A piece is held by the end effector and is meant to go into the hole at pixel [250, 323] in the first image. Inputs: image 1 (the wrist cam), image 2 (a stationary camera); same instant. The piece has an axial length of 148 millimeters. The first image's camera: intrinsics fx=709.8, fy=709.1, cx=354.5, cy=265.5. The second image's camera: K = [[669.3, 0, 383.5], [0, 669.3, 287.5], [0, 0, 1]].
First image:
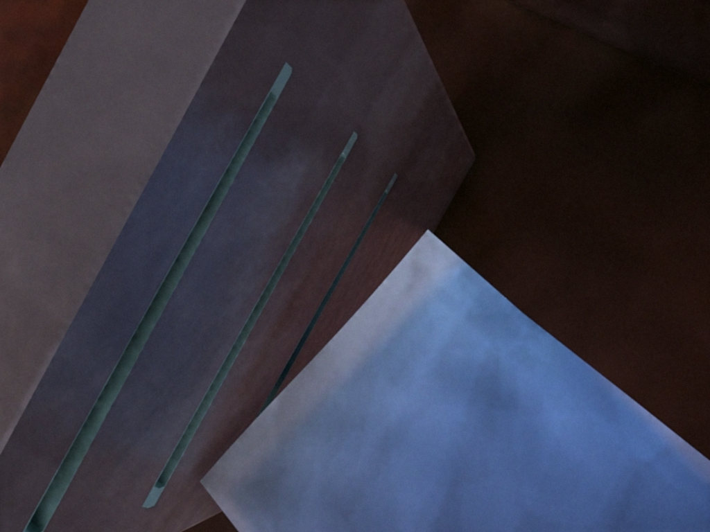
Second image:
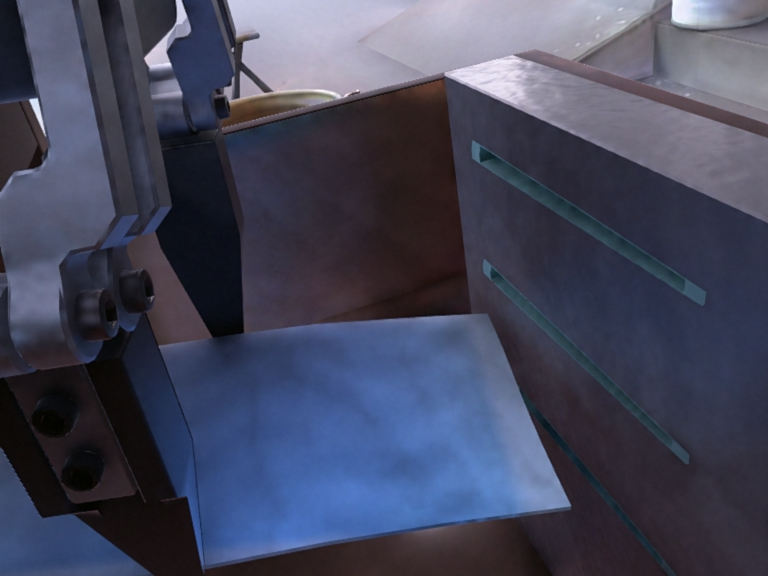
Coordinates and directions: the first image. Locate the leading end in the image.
(309, 357)
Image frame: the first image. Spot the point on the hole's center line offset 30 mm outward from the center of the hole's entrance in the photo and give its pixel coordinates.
(382, 408)
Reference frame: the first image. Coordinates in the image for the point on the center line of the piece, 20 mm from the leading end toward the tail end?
(374, 431)
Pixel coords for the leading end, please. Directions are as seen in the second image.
(523, 392)
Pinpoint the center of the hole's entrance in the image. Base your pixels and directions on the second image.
(562, 341)
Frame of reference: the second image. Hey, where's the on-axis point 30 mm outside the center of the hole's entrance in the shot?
(442, 384)
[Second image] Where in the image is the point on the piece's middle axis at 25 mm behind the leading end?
(419, 404)
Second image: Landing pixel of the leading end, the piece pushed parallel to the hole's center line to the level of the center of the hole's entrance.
(559, 379)
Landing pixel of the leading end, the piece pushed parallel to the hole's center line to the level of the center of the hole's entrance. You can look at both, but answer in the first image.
(271, 332)
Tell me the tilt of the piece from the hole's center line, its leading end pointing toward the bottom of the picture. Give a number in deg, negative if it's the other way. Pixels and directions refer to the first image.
-15
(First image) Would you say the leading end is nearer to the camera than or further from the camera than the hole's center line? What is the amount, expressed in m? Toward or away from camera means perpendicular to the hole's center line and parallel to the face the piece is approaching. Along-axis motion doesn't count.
0.013 m further
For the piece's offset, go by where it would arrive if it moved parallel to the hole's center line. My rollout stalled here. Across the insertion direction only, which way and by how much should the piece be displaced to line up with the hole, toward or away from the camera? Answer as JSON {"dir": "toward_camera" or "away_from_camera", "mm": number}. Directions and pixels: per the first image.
{"dir": "toward_camera", "mm": 13}
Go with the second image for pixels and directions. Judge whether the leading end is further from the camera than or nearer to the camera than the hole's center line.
further
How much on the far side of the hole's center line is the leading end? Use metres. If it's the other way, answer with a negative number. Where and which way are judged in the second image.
0.010
